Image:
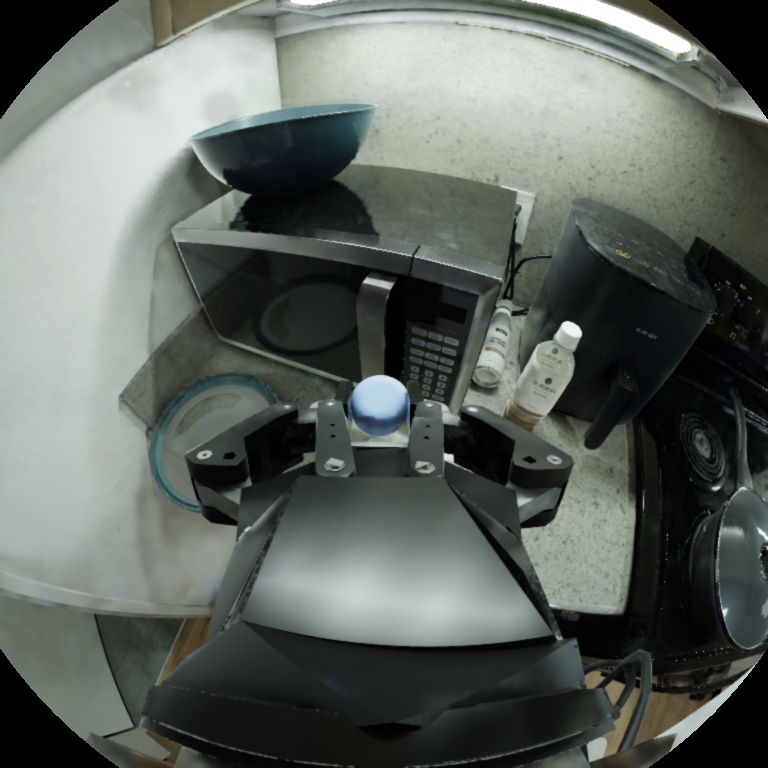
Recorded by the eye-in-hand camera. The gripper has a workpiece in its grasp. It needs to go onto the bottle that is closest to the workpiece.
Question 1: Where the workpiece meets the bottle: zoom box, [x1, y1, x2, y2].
[320, 360, 460, 500]
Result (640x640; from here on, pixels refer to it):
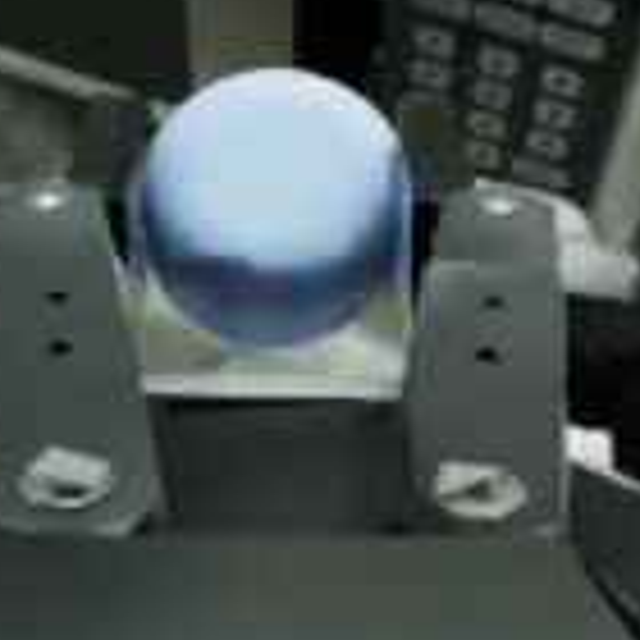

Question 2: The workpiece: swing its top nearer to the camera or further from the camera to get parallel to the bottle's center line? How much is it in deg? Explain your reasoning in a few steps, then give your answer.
Leading end at (274, 230)
10 mm back along its center line: (275, 194)
If it were straight, that would be at (274, 186)
The difference has a component of 7.6 px nearer to the camera
At about 6.92 px/mm, that's 7.6 / 6.92 = 1.1 mm
Its top leans asin(1.1 / 10) = 6° that way, so its leading end points further from the camera
=> further, 6°

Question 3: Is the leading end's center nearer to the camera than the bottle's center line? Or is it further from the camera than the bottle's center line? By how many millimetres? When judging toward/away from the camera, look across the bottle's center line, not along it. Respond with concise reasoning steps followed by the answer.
Leading end at (274, 230), bottle at (276, 432)
Gap along the axis ≈ 34.3 mm
Pushed straight on, it lands at (275, 355)
Its miss has a component of 76.8 px further from the camera
Scale that way ≈ 6.23 px/mm
Offset = 76.8 / 6.23 = 12.3 mm
=> further, 12.3 mm
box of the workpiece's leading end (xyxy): [146, 119, 403, 349]
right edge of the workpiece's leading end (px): (403, 229)
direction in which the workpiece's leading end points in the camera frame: [-0.01, 0.51, 0.86]
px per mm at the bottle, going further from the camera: 6.4
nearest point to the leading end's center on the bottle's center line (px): (274, 316)
